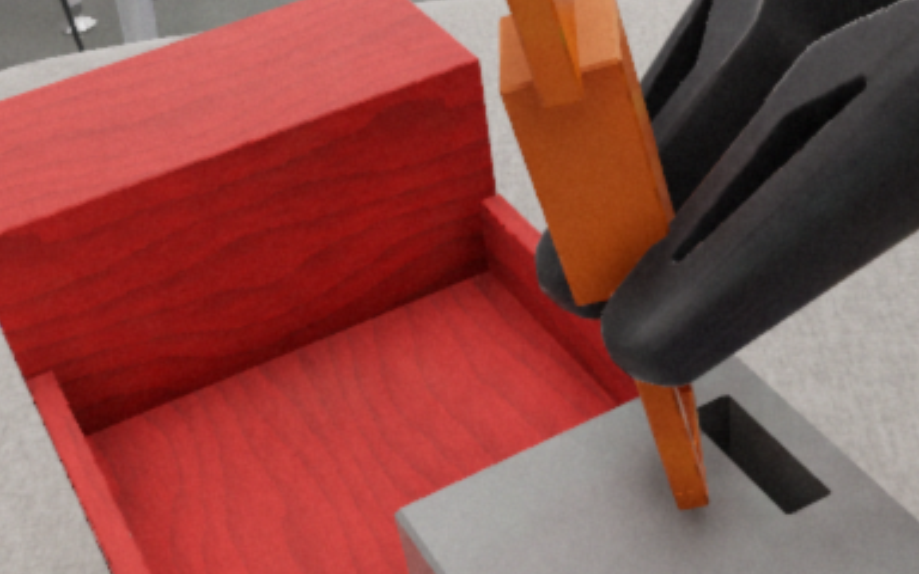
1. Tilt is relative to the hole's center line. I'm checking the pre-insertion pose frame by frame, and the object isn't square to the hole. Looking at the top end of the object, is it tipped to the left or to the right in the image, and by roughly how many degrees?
To the left, about 10°
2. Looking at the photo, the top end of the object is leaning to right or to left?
left
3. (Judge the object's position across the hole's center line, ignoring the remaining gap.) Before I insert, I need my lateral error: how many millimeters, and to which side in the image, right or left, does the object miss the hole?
7 mm, left
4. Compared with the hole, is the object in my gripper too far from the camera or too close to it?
It's too close to the camera.
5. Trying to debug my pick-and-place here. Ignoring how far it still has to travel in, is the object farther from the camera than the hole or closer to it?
Closer
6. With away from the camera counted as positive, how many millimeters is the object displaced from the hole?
-1 mm
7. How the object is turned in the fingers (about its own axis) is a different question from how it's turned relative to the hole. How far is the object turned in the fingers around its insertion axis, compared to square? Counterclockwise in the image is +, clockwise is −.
-28°
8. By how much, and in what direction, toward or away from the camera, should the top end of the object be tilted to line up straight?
5° away from the camera
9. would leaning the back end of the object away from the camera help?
yes
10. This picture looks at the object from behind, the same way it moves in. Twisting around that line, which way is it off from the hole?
Clockwise.
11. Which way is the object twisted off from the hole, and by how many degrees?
Clockwise, 29°
